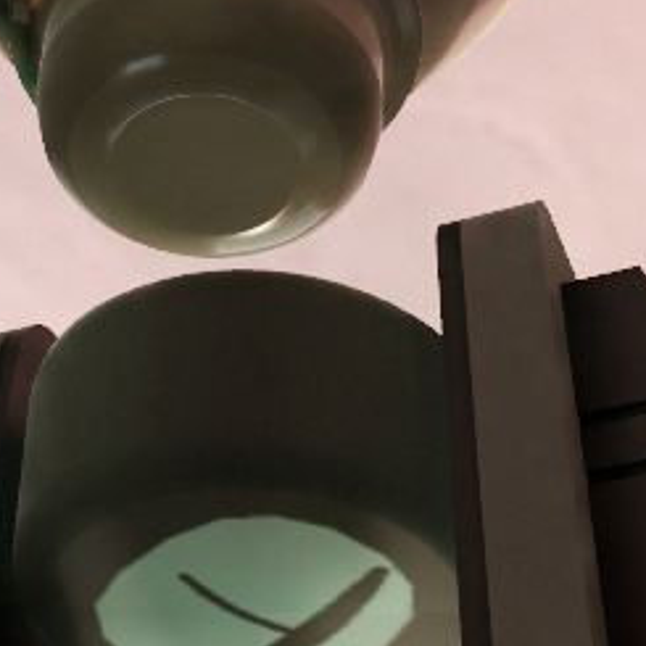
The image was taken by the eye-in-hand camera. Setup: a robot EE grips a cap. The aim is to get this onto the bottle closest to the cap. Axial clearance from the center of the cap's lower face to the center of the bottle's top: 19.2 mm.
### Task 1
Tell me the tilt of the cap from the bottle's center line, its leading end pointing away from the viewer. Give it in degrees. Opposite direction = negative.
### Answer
-2
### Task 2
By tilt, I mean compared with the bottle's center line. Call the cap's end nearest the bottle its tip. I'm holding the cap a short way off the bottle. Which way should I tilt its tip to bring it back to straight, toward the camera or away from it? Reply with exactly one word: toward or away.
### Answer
away
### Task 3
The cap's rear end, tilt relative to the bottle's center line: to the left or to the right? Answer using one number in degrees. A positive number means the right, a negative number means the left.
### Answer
+1
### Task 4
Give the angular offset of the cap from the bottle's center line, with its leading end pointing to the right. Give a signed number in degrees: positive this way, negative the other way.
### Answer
-1
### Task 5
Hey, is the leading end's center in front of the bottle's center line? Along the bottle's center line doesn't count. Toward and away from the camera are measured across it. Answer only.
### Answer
no
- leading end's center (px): (260, 405)
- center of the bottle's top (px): (203, 166)
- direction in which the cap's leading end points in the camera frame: [0.06, -0.60, 0.80]
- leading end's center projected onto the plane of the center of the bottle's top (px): (273, 200)
